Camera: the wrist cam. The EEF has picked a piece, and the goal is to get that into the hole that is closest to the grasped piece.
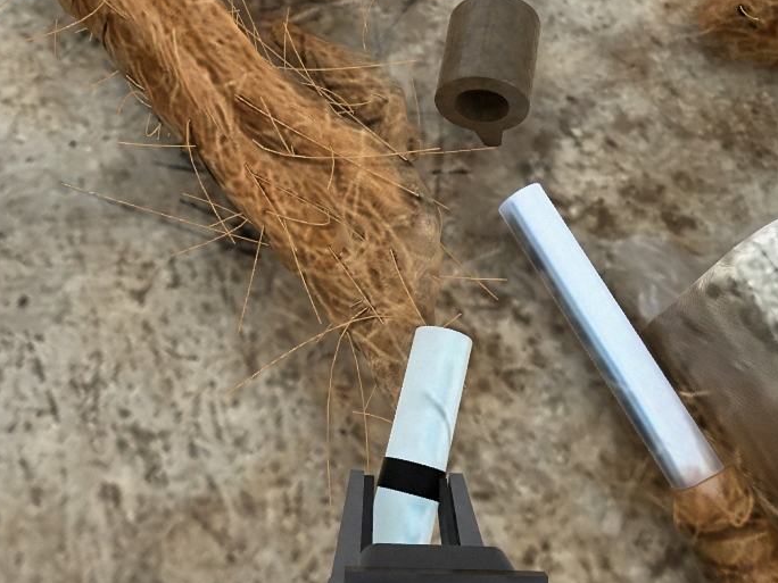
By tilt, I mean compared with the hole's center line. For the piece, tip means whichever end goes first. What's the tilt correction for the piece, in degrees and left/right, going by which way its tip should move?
3° left

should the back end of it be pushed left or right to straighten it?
right

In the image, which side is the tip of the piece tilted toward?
Right

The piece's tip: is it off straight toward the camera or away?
Away, by 3°.

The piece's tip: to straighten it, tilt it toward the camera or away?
Toward, by 3°.

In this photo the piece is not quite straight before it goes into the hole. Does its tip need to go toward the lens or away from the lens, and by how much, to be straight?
Toward the lens, 3°

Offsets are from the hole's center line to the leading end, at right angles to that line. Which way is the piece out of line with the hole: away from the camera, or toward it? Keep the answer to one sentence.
It is out of line toward the camera.
